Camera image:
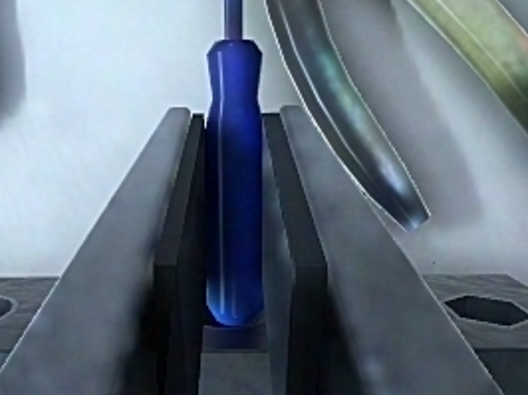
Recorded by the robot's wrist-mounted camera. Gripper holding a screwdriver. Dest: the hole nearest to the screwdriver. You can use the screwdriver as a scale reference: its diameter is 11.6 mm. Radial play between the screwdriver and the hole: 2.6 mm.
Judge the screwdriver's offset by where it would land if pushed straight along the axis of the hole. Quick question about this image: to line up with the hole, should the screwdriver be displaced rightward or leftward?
It should be displaced leftward.
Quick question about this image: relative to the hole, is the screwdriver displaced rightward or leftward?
It's displaced rightward.
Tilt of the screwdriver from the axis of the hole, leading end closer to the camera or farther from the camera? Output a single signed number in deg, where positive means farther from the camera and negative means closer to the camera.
0.6
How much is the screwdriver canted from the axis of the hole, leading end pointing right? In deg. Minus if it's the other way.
0.3
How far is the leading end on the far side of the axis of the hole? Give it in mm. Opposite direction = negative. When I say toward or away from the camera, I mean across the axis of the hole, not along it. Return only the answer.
-5
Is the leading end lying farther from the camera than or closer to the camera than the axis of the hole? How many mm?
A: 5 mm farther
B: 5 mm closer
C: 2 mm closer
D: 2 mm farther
B
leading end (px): (236, 317)
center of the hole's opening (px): (226, 310)
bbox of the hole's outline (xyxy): [185, 296, 266, 327]
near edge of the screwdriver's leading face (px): (236, 328)
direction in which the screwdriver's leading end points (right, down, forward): [0.01, 0.96, 0.29]
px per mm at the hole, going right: 4.8
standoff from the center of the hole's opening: 1 mm
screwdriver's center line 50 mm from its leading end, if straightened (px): (236, 42)
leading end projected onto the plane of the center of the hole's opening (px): (236, 321)
